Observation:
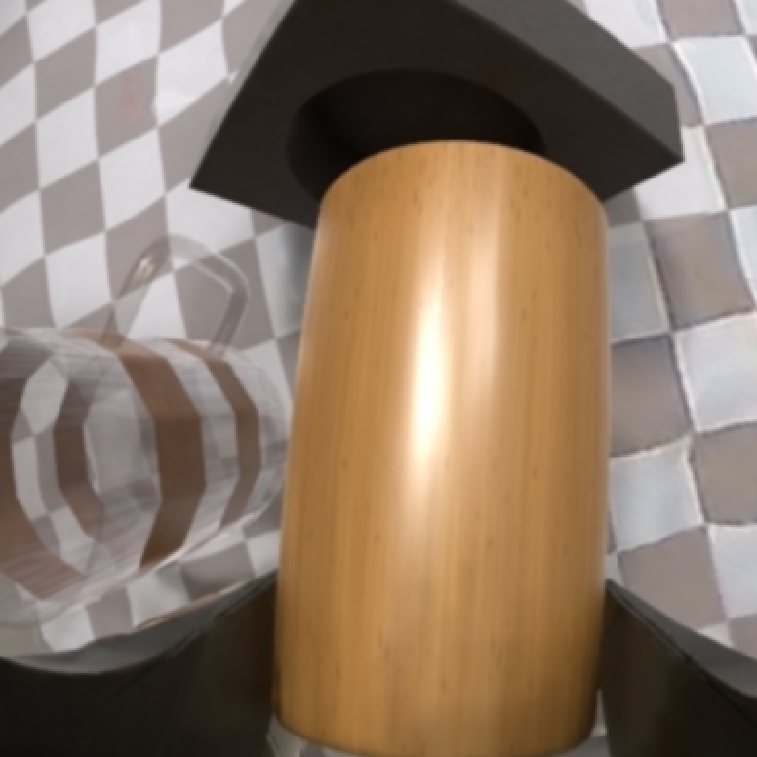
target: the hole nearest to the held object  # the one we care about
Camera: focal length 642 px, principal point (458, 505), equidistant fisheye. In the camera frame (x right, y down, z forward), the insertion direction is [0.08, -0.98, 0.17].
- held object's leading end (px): (463, 223)
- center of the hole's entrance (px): (415, 164)
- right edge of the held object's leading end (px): (599, 241)
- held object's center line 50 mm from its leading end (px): (451, 413)
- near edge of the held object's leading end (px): (481, 138)
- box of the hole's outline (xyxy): [285, 69, 549, 235]
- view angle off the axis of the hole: 50.3°
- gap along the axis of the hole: 23 mm
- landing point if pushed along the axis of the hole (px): (470, 157)
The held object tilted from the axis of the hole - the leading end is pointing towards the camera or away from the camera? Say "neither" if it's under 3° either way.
towards
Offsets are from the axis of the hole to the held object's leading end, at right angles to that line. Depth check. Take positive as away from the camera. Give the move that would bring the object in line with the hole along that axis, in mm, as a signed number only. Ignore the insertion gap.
+6
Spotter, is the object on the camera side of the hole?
Yes
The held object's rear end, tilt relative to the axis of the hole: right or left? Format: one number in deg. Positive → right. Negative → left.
1.7
